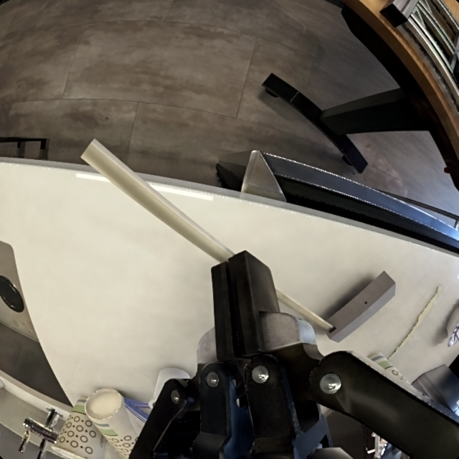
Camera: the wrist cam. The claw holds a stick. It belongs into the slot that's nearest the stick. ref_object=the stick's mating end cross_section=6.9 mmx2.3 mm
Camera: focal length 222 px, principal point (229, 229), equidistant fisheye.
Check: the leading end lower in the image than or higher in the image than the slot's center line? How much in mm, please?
Higher, 3 mm

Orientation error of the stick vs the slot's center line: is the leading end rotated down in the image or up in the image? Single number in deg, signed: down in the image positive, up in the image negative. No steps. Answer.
0

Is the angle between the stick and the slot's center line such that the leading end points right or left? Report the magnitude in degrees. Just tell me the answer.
Left, 1°

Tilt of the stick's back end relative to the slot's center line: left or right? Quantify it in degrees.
Right, 1°

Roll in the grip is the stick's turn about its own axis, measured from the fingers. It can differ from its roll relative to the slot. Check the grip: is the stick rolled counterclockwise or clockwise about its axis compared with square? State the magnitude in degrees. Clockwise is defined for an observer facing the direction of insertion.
Unclear from this view: somewhere between 10° clockwise and 24° counterclockwise. I'd look again from closer, or from another side.

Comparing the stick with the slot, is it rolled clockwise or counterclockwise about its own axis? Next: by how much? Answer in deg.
Unclear from this view: somewhere between 41° clockwise and 7° clockwise. I'd look again from closer, or from another side.

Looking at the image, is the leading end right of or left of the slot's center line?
Left

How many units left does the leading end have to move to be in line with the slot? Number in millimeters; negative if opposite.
-3
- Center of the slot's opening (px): (332, 329)
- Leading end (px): (328, 327)
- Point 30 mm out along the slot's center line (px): (324, 325)
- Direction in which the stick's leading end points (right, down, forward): [0.60, 0.52, 0.61]
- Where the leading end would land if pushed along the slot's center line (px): (329, 327)
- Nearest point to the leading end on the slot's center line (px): (331, 329)
